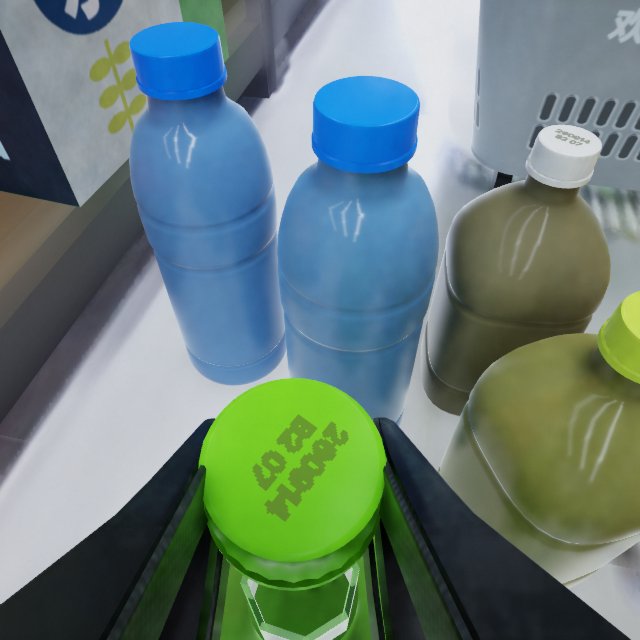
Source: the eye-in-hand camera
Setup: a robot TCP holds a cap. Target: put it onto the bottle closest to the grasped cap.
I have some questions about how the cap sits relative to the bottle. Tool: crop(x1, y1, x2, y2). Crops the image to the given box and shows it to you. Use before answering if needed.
crop(110, 340, 410, 640)
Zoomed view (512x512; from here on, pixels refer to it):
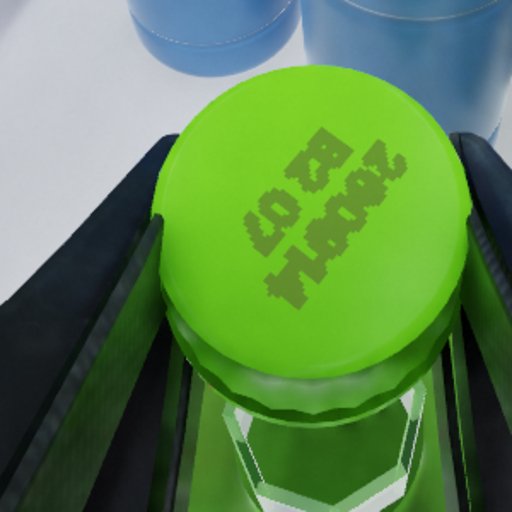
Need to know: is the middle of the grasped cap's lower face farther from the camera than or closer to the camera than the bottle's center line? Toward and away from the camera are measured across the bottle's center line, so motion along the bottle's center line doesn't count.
farther
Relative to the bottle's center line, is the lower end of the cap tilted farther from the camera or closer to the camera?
farther
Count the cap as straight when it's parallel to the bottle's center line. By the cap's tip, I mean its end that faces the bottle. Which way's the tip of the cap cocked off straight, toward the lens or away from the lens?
Away
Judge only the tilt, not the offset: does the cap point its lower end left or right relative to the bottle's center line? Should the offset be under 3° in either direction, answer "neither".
neither
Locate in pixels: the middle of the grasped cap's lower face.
(314, 261)
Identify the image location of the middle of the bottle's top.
(324, 401)
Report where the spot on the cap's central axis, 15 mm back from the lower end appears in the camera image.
(312, 214)
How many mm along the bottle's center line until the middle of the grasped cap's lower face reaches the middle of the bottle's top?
Can't tell exactly when looking along the axis: roughly 16 to 29 mm. A look from the side would settle it.
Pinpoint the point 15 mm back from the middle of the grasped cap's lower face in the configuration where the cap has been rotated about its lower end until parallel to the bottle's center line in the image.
(307, 201)
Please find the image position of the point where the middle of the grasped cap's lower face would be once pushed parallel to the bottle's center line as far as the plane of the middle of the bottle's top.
(324, 339)
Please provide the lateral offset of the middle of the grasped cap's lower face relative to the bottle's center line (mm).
8 mm
